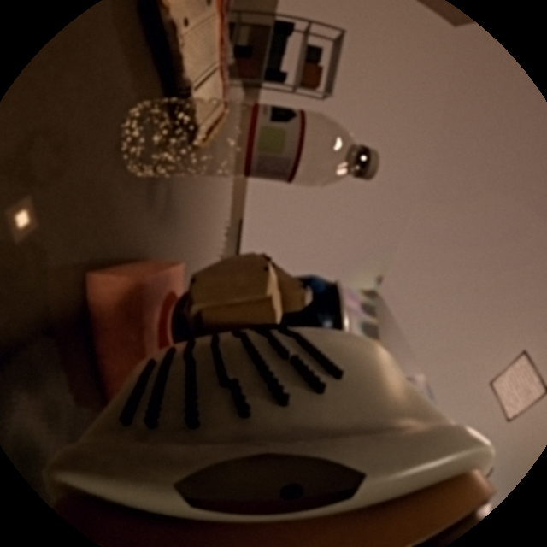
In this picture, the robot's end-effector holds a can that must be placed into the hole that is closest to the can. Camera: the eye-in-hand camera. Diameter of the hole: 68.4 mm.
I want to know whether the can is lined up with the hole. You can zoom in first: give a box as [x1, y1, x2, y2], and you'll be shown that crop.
[80, 170, 420, 510]
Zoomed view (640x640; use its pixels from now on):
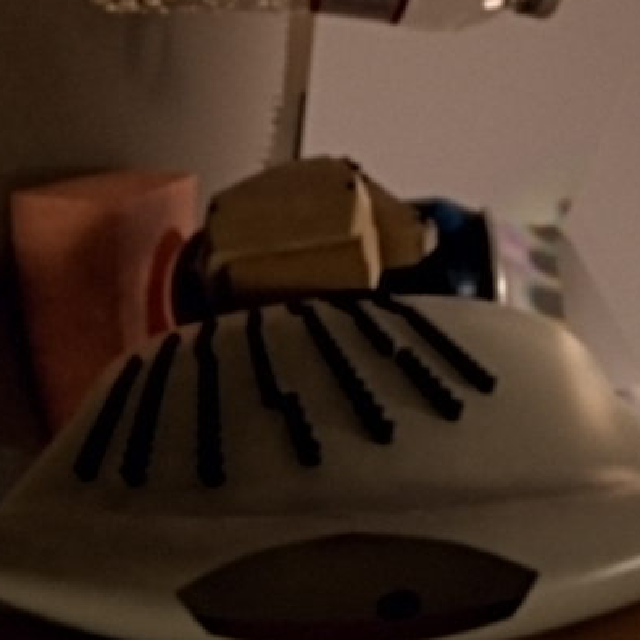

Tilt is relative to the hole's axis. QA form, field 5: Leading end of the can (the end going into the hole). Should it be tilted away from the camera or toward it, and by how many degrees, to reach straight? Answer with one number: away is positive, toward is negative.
-24°

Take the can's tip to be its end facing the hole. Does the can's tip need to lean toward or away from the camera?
It needs to lean toward the camera.

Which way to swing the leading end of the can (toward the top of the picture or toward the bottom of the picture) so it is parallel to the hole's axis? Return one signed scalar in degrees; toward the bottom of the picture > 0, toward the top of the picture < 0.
-5

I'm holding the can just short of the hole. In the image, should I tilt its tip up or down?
Up

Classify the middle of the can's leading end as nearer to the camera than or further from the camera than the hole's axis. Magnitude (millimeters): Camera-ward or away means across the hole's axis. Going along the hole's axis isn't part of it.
Can't tell exactly from this view: somewhere between 17.0 mm nearer and 5.0 mm nearer. A closer look or another angle would help.

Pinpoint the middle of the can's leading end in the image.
(202, 297)

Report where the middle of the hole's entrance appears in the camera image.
(170, 298)

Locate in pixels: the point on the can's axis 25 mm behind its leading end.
(251, 296)

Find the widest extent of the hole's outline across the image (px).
144

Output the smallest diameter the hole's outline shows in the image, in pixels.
41

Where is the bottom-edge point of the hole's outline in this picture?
(166, 369)

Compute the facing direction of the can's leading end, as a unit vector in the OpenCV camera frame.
[-0.97, 0.12, 0.23]

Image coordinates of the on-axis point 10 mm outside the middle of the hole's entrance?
(190, 300)

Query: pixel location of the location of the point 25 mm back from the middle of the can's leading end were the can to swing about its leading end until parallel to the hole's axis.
(258, 302)

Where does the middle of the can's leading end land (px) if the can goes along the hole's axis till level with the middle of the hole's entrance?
(163, 293)
